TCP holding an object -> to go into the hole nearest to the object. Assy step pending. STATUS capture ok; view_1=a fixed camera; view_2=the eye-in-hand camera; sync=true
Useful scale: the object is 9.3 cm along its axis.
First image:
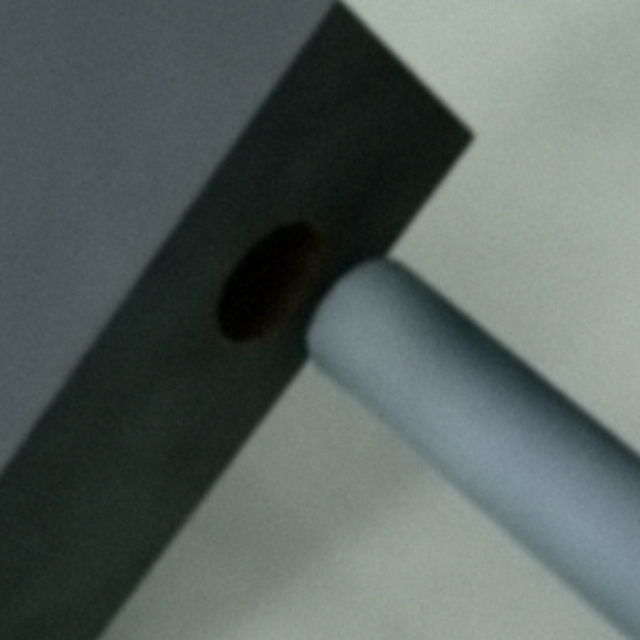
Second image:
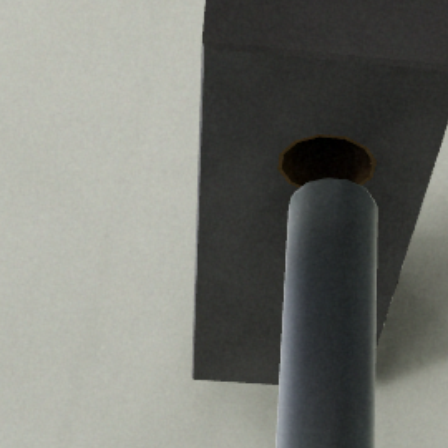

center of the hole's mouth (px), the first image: (270, 283)
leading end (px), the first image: (349, 306)
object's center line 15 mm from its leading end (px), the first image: (495, 429)
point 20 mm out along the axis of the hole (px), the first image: (462, 443)
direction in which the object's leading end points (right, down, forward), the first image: [-0.63, -0.64, 0.43]
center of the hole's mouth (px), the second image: (327, 165)
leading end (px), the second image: (333, 198)
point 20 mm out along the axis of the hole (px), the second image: (323, 316)
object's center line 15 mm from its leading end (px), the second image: (329, 316)
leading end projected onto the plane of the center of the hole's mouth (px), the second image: (334, 153)
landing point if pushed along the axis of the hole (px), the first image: (292, 260)

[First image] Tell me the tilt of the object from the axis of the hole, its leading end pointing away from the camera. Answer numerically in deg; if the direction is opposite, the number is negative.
1

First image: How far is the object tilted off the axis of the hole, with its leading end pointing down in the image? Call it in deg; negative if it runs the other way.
-1

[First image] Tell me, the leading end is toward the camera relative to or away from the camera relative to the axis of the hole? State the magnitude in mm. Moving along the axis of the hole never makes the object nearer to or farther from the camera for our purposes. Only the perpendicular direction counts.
away, 0.4 mm
